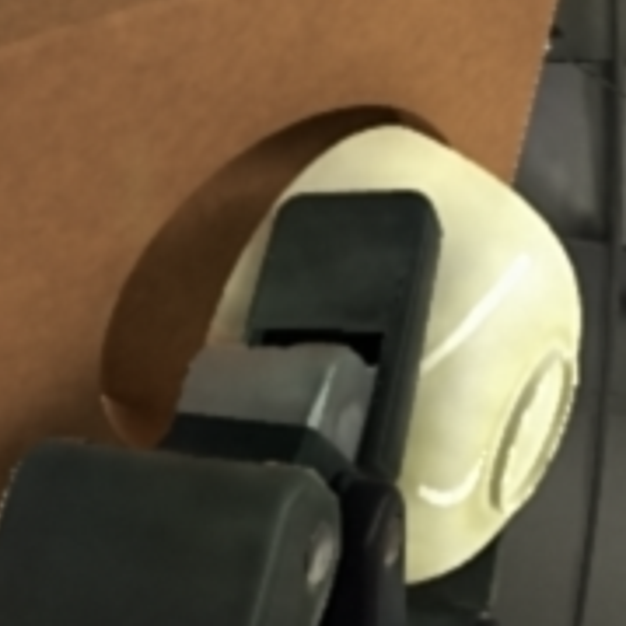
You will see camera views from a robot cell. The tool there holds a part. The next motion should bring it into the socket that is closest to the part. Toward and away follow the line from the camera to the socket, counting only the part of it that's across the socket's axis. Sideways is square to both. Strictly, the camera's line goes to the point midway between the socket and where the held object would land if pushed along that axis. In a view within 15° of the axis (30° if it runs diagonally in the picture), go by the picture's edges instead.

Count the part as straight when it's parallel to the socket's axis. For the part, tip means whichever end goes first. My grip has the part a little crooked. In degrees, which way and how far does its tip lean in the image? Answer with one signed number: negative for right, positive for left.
20°
